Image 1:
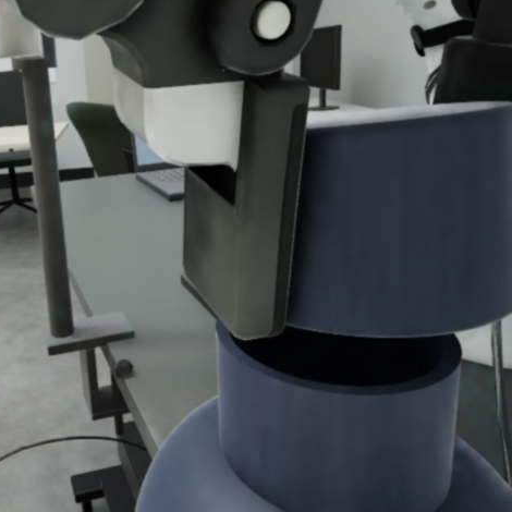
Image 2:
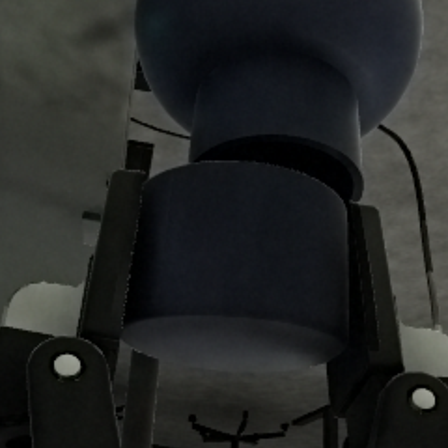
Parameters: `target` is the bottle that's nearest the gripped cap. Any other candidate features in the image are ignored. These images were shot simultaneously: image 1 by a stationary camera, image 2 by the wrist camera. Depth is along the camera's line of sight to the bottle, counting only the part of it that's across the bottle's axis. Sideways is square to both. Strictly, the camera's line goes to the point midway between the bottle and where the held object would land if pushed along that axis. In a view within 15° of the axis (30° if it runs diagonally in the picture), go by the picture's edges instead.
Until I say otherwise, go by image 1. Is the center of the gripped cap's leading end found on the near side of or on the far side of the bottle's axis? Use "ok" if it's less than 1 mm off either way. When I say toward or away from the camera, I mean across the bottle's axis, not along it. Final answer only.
Far side
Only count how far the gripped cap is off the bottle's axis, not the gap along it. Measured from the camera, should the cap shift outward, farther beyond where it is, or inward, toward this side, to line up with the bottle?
Inward
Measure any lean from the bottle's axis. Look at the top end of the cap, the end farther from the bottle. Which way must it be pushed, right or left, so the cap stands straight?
Right
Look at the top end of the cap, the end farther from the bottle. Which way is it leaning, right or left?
Left
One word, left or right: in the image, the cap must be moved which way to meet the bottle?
left
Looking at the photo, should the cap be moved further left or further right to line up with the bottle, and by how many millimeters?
Further left, 4.8 mm
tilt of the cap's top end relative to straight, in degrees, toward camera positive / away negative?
-4.5°
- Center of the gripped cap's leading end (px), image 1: [361, 287]
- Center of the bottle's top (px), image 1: [328, 328]
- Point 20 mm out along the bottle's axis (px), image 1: [331, 212]
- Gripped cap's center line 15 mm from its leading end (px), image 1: [357, 198]
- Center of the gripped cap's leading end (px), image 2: [240, 211]
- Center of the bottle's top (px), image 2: [274, 189]
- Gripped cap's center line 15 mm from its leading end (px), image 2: [235, 281]
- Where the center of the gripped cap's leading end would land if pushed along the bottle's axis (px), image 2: [241, 187]
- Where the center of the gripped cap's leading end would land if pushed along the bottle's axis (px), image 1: [360, 319]
